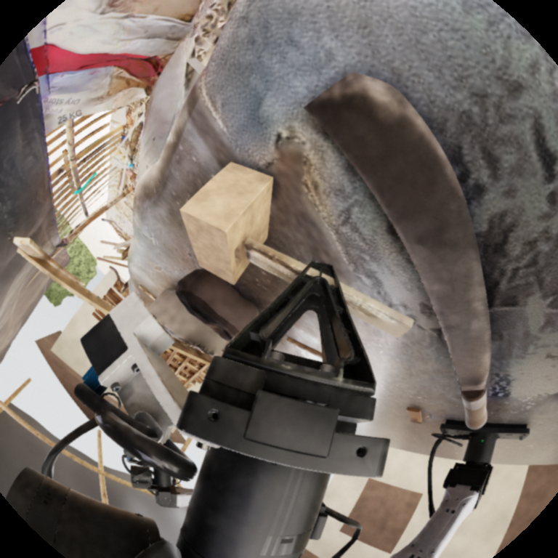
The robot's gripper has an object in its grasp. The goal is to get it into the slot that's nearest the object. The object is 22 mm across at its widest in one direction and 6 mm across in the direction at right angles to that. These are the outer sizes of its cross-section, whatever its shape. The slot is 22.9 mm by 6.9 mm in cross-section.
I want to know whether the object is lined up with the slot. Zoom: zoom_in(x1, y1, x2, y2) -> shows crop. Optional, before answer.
zoom_in(220, 190, 340, 310)
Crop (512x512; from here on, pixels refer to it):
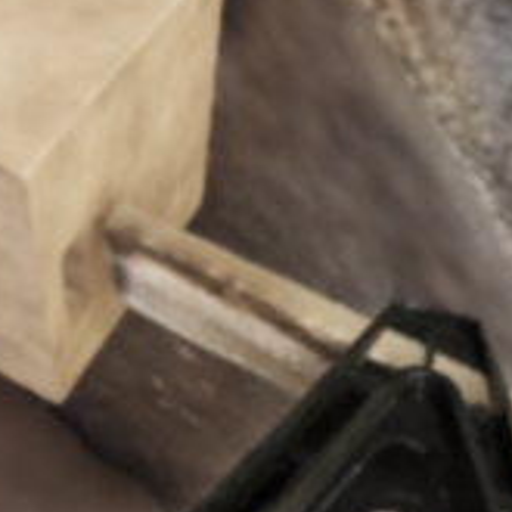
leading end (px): x=120, y=255
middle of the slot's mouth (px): x=76, y=282
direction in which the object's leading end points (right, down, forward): [-0.86, -0.44, 0.25]
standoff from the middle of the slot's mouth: 4.3 mm
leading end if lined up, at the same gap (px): x=99, y=294
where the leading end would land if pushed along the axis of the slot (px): x=96, y=243

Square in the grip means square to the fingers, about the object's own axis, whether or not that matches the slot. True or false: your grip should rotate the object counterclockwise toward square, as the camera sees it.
False

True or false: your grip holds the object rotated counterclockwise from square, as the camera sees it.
True

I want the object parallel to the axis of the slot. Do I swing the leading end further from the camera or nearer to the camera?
nearer

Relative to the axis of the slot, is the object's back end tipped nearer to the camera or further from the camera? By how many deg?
nearer, 7°
